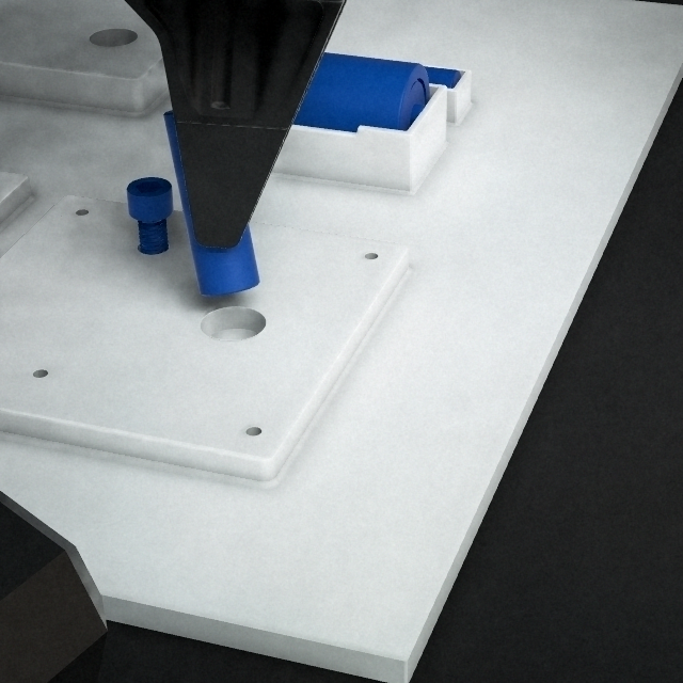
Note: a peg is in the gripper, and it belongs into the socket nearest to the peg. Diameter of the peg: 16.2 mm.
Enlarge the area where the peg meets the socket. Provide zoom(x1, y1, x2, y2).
zoom(190, 210, 330, 350)
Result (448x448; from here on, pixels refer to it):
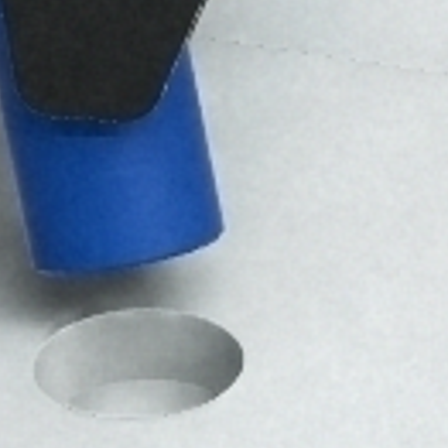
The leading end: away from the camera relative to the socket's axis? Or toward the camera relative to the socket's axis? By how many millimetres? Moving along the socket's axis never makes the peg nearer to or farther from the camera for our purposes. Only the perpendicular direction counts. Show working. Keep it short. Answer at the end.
Leading end at [129, 252], socket at [138, 361]
Gap along the axis ≈ 7.9 mm
Pushed straight in, it lands at [134, 334]
Its miss has a component of 27.5 px away from the camera
Scale that way ≈ 6.22 px/mm
Offset = 27.5 / 6.22 = 4.4 mm
Answer: Away, 4.4 mm
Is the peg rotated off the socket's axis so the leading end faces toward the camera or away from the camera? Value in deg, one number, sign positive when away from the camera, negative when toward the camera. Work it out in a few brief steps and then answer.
If it were straight, the peg would be seen about 60° from end-on
It's seen about 81° from end-on
Its back end leans 81 - 60 = 21° away from the camera, so its leading end points toward the camera
Answer: -21
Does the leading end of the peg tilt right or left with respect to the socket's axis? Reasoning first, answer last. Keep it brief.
Leading end at [129, 252]
10 mm back along its center line: [106, 134]
If it were straight, that would be at [123, 146]
The difference has a component of 16.4 px left
At about 12.25 px/mm, that's 16.4 / 12.25 = 1.3 mm
Its back end leans asin(1.3 / 10) = 7° that way, so its leading end points right
Answer: Right
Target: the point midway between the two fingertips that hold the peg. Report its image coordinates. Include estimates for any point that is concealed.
[108, 101]
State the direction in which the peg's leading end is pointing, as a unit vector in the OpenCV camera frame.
[0.18, 0.96, 0.20]
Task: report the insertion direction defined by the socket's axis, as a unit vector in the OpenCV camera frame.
[0.02, 0.85, 0.53]
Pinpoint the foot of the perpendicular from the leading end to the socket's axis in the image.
[133, 279]
